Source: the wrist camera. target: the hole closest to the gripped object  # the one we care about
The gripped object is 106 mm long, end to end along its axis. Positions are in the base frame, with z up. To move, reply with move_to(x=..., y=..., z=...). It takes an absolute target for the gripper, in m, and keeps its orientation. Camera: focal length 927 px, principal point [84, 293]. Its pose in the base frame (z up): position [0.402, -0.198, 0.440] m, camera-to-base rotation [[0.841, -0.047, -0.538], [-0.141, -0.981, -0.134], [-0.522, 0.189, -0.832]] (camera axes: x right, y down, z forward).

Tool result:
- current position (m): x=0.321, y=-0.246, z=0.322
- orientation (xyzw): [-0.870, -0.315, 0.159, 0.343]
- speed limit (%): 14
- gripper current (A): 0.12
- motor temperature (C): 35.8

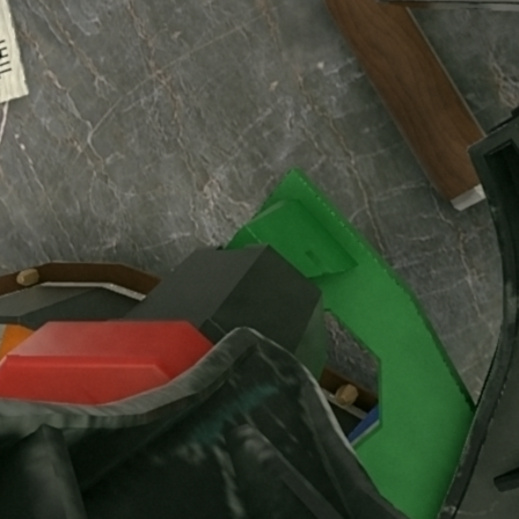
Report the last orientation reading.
[-0.870, -0.315, 0.159, 0.343]
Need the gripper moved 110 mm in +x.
move_to(x=0.431, y=-0.246, z=0.322)
